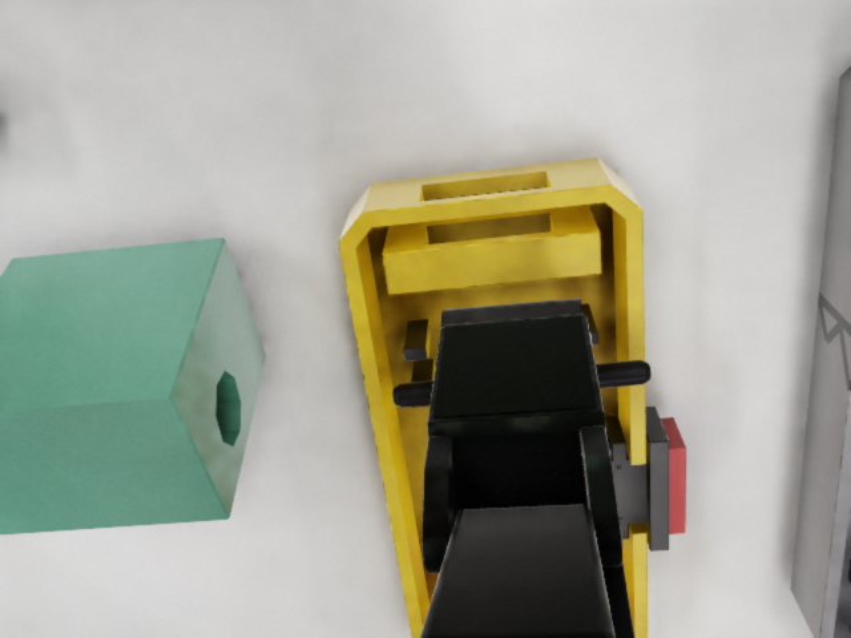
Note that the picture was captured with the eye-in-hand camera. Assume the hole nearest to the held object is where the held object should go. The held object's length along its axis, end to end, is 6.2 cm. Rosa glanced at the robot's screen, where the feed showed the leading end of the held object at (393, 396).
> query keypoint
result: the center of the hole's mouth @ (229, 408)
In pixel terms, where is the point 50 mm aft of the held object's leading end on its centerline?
(599, 376)

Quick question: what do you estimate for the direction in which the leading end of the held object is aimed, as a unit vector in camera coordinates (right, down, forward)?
[-0.99, 0.11, 0.09]

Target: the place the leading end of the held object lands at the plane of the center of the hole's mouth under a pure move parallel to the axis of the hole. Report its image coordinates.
(232, 409)

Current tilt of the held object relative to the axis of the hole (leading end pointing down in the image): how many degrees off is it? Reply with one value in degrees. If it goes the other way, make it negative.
1

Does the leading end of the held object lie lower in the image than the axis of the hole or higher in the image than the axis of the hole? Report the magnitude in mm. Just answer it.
Lower, 0.3 mm

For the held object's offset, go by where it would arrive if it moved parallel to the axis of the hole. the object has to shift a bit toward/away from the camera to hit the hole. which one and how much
toward, 2.4 mm

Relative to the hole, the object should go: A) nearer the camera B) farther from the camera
A
